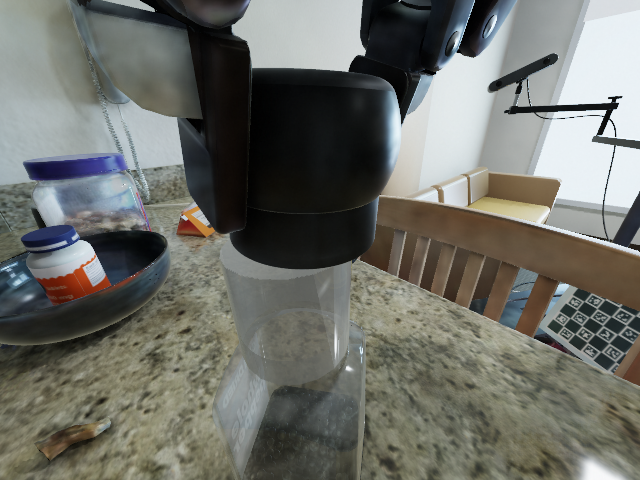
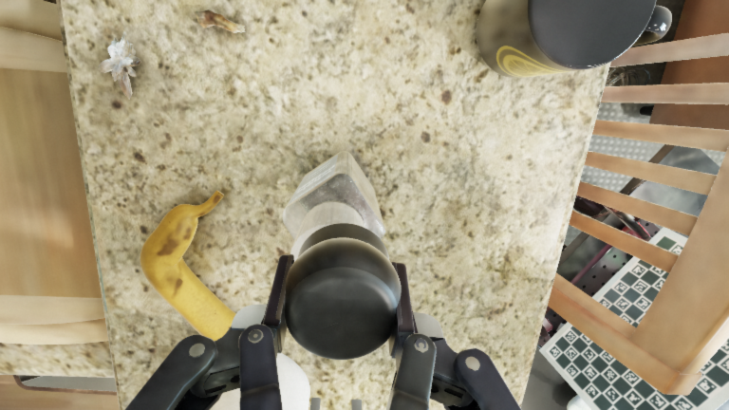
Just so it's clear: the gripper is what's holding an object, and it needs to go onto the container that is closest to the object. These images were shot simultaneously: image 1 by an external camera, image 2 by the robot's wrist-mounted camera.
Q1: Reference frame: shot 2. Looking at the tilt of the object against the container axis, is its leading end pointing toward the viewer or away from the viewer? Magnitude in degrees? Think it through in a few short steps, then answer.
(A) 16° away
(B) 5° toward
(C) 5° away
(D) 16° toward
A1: Leading end at x=343, y=264
30 mm back along its center line: x=342, y=300
If it were straight, that would be at x=342, y=295
The difference has a component of 5.3 px away from the viewer
At about 2.01 px/mm, that's 5.3 / 2.01 = 2.6 mm
Its tail end leans asin(2.6 / 30) = 5° that way, so its leading end points toward the viewer
Final answer: B

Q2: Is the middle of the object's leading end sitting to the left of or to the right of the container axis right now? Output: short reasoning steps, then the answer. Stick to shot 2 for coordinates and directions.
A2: Leading end at x=343, y=264, container at x=329, y=261
Gap along the axis ≈ 2.8 mm
Pushed straight on, it lands at x=343, y=262
Its miss has a component of 13.9 px to the right
Scale that way ≈ 1.9 px/mm
Offset = 13.9 / 1.9 = 7.3 mm
Final answer: right
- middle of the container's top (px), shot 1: x=287, y=243
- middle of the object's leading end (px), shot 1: x=303, y=228
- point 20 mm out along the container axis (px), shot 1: x=281, y=181
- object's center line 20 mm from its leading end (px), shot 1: x=303, y=169
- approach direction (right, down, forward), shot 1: [0.03, 0.90, 0.43]
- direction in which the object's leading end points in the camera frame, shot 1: [-0.03, 0.87, 0.49]
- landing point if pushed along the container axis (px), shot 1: x=304, y=236
